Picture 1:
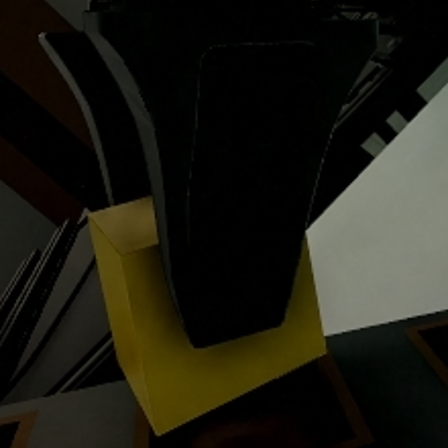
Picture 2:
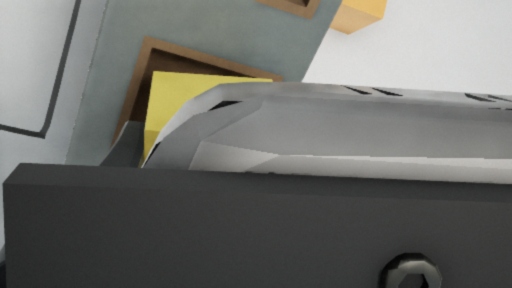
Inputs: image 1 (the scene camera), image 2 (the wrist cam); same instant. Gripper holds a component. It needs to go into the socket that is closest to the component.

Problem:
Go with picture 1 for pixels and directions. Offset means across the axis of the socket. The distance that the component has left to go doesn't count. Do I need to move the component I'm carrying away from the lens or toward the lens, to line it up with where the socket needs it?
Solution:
I need to move it toward the lens.
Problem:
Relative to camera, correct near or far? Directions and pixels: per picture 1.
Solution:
Near
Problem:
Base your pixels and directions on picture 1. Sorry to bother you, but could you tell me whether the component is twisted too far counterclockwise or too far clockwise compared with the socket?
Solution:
Counterclockwise
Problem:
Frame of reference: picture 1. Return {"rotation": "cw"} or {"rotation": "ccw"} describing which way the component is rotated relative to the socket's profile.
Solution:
{"rotation": "ccw"}
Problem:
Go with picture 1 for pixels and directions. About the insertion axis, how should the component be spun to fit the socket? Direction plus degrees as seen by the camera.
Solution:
CW 14°
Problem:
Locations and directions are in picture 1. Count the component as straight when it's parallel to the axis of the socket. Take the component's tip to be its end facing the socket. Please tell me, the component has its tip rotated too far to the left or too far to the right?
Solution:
Too far to the right.
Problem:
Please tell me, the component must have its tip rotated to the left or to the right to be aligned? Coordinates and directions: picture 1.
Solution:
To the left.
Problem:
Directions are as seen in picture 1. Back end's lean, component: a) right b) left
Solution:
b
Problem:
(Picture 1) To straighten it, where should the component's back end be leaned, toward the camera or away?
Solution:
It should be leaned away from the camera.
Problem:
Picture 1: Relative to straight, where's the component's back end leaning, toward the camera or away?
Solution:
It's leaning toward the camera.
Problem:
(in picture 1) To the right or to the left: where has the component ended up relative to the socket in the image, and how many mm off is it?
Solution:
To the left, 5.5 mm
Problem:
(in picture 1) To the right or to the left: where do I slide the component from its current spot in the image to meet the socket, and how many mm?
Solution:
To the right, 5.5 mm
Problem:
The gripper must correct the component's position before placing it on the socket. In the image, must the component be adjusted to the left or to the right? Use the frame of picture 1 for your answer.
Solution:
To the right
